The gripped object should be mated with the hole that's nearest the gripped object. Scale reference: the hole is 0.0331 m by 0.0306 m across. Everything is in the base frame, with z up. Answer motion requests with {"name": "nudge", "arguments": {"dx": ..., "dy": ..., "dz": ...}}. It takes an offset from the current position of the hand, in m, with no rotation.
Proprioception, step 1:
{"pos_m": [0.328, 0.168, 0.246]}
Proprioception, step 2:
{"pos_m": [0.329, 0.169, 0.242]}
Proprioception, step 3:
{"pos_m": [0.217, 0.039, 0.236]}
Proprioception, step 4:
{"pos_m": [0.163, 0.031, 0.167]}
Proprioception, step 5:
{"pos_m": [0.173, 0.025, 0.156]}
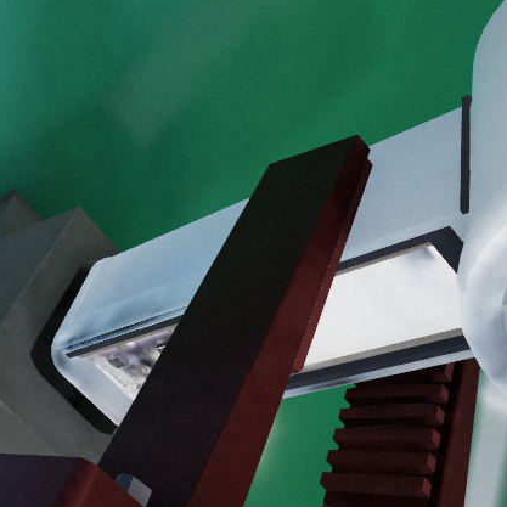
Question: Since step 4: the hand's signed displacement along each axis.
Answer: [0.010, -0.006, -0.011]
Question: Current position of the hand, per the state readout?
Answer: [0.173, 0.025, 0.156]
